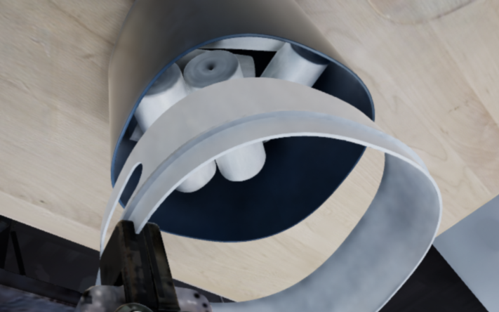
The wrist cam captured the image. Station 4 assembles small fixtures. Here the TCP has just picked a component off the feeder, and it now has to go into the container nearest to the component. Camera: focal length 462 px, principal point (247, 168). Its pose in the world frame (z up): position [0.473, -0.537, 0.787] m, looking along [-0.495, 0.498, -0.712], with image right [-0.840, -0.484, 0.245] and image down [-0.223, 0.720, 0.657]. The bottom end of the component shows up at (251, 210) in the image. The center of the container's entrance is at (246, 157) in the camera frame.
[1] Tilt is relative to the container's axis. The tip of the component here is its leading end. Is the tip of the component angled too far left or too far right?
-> Too far left
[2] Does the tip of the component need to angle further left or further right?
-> Further right
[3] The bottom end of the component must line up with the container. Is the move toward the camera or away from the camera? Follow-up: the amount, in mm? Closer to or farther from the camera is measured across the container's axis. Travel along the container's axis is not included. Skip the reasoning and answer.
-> away, 6.2 mm
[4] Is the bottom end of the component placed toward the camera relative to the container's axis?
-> yes
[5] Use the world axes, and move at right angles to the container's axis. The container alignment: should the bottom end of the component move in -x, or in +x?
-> -x
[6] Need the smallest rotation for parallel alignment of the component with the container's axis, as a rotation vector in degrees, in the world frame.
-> [-5, 0, 0]
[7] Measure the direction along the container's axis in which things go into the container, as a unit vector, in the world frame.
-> [0.00, 0.00, -1.00]
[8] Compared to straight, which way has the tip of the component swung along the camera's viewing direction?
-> Away from the camera
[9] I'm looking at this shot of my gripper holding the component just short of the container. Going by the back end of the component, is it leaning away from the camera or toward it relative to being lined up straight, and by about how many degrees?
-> Toward the camera, 3.7°
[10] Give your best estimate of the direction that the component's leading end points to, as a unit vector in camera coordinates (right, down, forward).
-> [-0.30, -0.59, 0.75]
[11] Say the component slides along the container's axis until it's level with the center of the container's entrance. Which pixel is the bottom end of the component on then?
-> (231, 153)
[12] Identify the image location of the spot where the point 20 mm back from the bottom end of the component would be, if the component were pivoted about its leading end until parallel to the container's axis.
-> (262, 244)
